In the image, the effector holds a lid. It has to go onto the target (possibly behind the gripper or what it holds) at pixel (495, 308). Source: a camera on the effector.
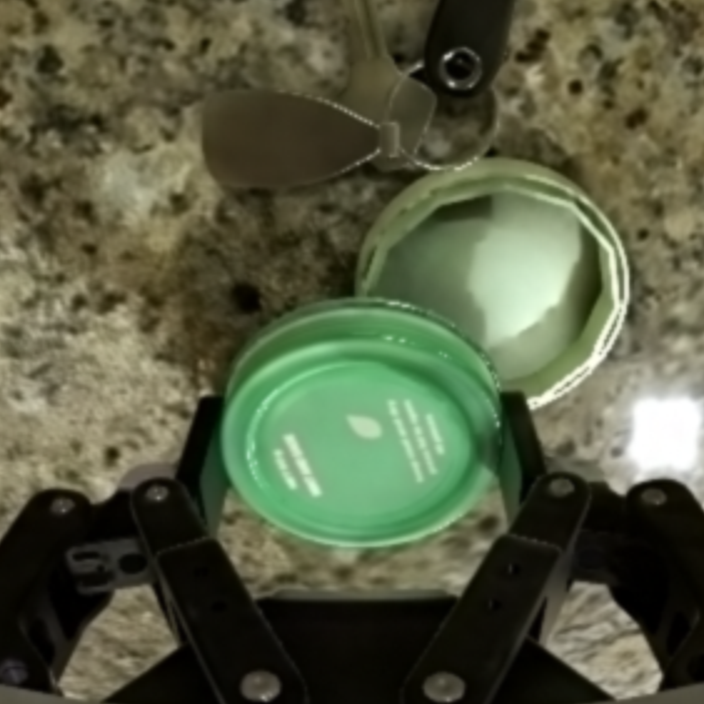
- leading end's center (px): [362, 418]
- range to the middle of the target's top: 18.2 cm
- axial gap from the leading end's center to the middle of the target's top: 1.4 mm
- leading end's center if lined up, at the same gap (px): [496, 311]
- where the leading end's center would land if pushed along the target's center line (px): [362, 415]
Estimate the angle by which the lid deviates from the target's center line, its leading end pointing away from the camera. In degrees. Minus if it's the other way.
-1.1
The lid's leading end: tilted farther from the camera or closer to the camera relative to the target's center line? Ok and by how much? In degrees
1.1° closer
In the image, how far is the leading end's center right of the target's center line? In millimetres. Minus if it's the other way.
-35.5
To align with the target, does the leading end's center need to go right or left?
right
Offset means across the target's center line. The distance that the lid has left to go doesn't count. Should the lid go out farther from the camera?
No
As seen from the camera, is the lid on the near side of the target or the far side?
far
